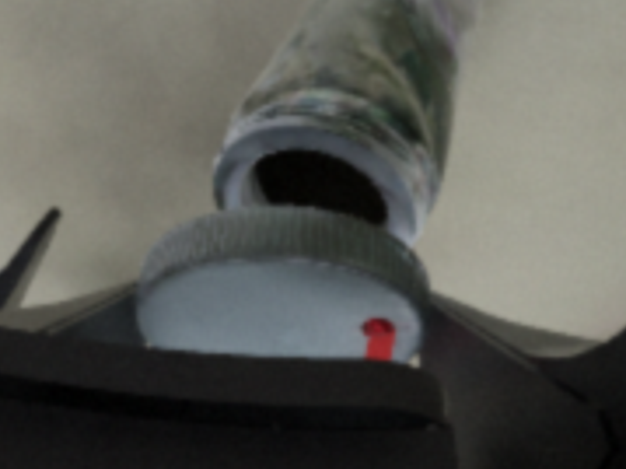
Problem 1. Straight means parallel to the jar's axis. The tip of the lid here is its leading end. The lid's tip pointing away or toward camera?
toward
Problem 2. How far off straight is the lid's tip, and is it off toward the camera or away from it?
6°, toward the camera
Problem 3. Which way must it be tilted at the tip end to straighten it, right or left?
right
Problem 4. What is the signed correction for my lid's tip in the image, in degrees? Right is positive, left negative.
17°
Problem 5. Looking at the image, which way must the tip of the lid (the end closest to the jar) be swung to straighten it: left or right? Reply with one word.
right
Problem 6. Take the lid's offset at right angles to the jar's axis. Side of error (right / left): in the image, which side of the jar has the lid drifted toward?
Right
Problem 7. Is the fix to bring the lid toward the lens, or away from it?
Away from the lens, 2.5 mm.
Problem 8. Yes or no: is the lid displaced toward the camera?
Yes
